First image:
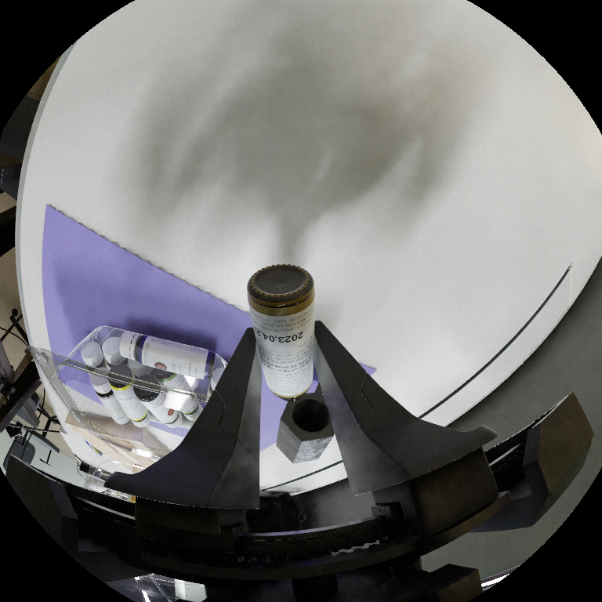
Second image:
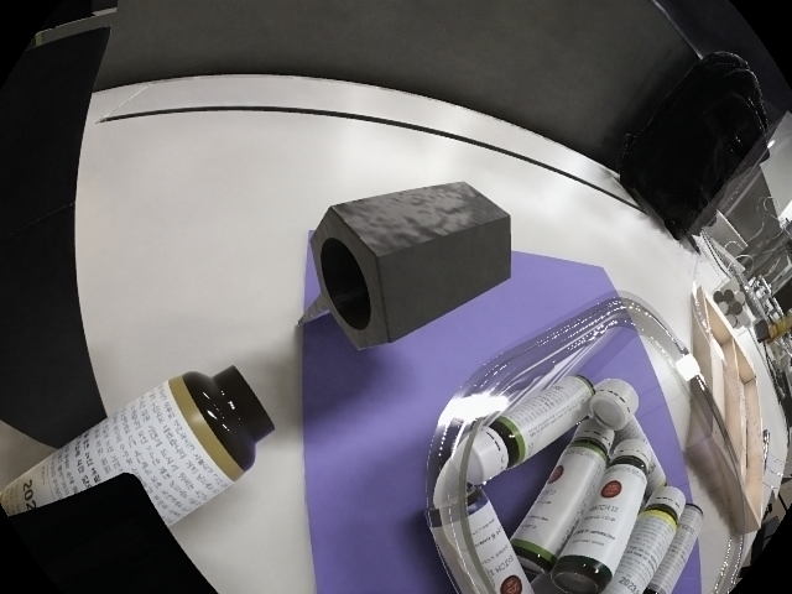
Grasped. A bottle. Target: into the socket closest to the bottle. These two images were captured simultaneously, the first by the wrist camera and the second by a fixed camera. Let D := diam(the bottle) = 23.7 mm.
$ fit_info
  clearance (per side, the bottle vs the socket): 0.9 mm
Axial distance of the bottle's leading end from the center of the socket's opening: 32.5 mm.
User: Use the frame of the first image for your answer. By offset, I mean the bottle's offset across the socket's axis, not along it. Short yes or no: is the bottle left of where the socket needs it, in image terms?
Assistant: Yes
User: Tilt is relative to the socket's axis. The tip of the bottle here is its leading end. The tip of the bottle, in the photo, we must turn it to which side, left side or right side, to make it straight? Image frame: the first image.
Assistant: left
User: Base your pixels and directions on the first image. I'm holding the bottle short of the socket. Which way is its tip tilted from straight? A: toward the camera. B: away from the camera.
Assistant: B
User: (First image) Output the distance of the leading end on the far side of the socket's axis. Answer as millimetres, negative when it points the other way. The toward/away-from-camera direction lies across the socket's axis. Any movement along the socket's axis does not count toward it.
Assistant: -6.1
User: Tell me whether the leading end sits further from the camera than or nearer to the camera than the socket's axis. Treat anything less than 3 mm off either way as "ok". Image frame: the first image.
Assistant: nearer
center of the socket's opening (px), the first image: (311, 414)
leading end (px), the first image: (290, 388)
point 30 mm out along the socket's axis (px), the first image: (320, 390)
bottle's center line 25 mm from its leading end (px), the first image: (287, 361)
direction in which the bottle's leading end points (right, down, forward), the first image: [0.02, 0.78, 0.62]
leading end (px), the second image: (252, 398)
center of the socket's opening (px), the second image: (343, 284)
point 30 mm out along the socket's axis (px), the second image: (233, 328)
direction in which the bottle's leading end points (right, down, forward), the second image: [0.66, -0.42, 0.62]
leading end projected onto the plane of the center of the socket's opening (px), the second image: (379, 337)
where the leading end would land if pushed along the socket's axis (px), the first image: (285, 416)
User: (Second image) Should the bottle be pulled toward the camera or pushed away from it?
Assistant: pushed
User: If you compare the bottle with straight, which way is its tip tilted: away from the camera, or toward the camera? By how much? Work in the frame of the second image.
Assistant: Away from the camera, 7 degrees
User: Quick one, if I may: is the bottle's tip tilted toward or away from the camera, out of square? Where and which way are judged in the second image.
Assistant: Away
